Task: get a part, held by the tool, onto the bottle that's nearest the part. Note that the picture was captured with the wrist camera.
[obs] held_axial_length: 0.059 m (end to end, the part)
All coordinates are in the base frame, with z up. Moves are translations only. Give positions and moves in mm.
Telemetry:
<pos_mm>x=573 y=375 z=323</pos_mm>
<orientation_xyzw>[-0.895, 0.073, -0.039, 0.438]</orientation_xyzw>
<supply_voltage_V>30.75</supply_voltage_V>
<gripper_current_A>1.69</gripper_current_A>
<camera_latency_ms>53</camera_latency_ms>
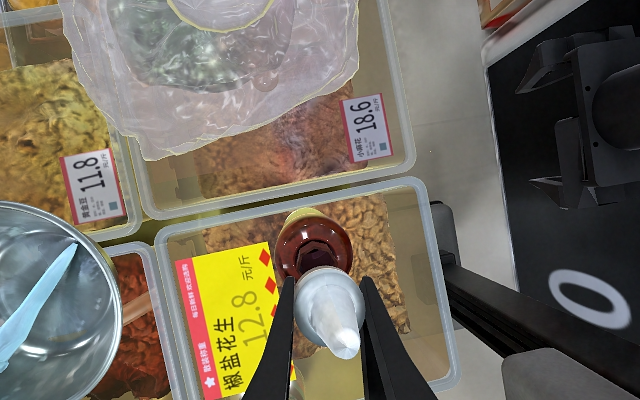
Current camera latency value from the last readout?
53 ms
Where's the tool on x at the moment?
573 mm
